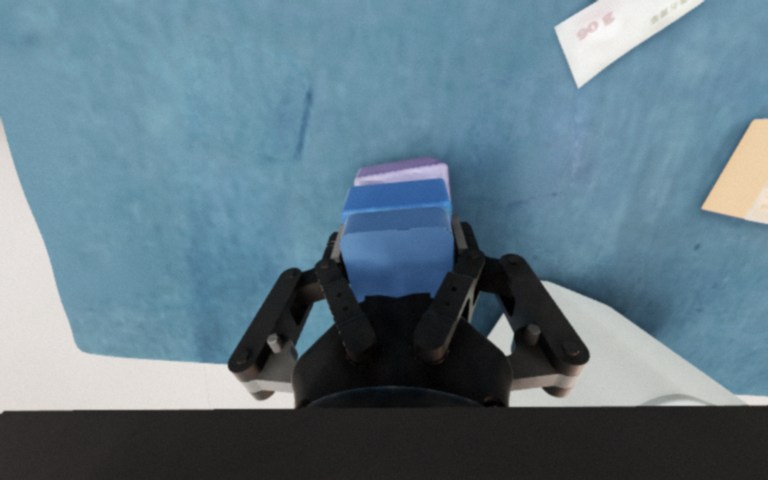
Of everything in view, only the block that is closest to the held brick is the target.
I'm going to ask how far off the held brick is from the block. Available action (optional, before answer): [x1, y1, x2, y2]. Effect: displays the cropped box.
[310, 130, 500, 320]
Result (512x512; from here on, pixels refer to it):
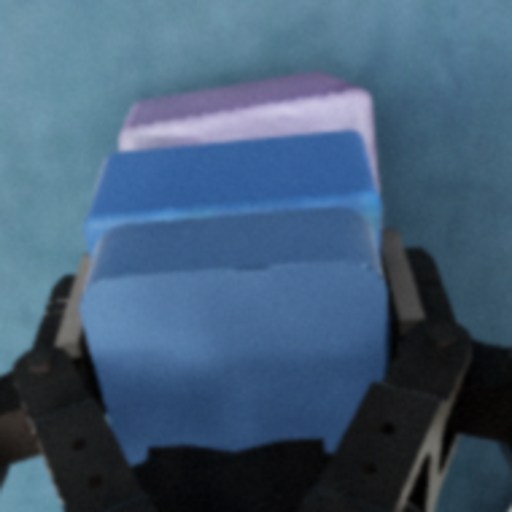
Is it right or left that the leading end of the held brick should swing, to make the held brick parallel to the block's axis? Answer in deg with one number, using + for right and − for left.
-9
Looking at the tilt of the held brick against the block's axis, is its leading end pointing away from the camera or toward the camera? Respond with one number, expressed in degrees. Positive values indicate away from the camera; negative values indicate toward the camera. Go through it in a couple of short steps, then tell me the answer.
Leading end at [242, 250]
50 mm back along its center line: [241, 379]
If it were straight, that would be at [262, 322]
The difference has a component of 51.7 px away from the camera
At about 4.37 px/mm, that's 51.7 / 4.37 = 11.8 mm
Its rear end leans asin(11.8 / 50) = 14° that way, so its leading end points toward the camera
Final answer: -14
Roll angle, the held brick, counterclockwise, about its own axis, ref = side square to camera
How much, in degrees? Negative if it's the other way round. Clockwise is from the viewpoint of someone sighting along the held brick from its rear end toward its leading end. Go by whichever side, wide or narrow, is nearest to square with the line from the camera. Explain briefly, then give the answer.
Across its leading end, its midline runs from [125, 259] to [364, 241]
Square to the camera, that would run from [123, 249] to [363, 251]
So it's rolled about 6° counterclockwise
Final answer: 6
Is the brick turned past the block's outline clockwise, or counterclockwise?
clockwise
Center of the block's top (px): [261, 234]
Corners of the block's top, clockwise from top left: [119, 134], [370, 91], [389, 325], [164, 361]
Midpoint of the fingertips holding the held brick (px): [240, 273]
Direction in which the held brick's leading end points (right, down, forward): [0.05, -0.59, 0.80]
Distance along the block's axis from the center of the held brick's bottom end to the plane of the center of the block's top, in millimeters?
Unclear from this far: about 0 to 20 mm. A closer look would settle it.
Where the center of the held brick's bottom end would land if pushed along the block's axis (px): [238, 234]
